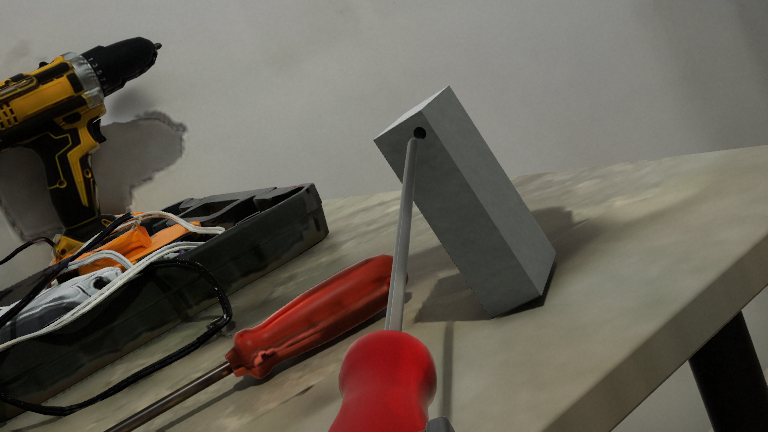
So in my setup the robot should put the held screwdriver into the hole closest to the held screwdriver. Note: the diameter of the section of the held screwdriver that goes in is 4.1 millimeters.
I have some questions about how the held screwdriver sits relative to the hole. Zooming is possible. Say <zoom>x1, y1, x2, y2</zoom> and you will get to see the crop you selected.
<zoom>360, 100, 460, 200</zoom>
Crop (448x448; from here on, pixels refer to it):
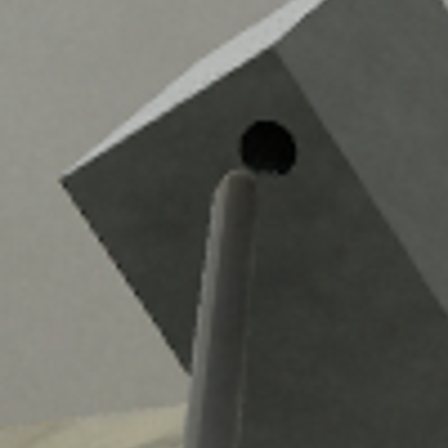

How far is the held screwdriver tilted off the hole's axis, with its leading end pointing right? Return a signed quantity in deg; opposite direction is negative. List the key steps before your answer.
Leading end at (238, 176)
50 mm back along its center line: (217, 374)
If it were straight, that would be at (61, 346)
The difference has a component of 150.9 px right
At about 12.52 px/mm, that's 150.9 / 12.52 = 12.1 mm
Its back end leans asin(12.1 / 50) = 14° that way, so its leading end points left
=> -14

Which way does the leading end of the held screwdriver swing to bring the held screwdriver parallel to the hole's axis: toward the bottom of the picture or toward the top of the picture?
down
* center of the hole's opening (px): (267, 149)
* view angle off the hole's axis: 22°
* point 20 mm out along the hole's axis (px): (205, 209)
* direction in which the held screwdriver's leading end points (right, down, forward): [0.06, -0.38, 0.92]
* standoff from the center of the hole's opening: 9.4 mm
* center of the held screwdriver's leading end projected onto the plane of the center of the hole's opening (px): (267, 149)
